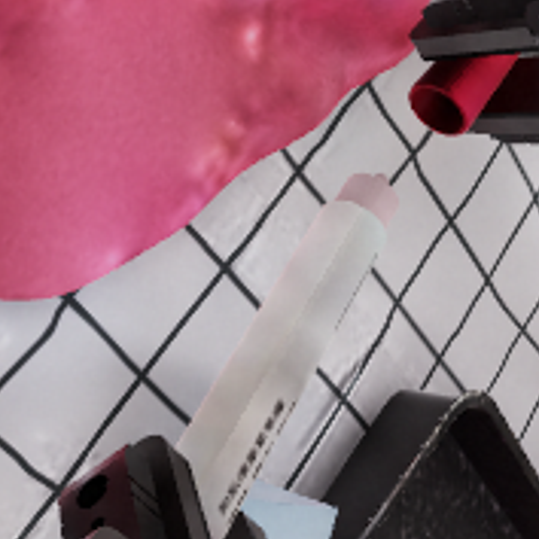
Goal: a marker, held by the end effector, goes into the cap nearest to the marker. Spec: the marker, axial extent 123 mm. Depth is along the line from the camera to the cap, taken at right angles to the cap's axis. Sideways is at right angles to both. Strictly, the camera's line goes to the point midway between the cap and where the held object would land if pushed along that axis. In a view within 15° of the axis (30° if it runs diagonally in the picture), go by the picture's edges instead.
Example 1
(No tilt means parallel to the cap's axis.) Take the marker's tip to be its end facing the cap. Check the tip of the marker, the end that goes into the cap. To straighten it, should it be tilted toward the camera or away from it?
Toward the camera
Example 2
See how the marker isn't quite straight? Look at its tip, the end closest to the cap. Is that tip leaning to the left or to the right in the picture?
Left
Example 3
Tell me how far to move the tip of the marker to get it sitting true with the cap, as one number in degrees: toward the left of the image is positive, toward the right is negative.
-6.2°
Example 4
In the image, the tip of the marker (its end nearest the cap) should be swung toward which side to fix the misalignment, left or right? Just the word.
right
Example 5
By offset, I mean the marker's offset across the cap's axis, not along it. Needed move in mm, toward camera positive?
-2.8 mm
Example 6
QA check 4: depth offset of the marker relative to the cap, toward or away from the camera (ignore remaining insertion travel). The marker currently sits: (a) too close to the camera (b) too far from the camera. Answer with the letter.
a
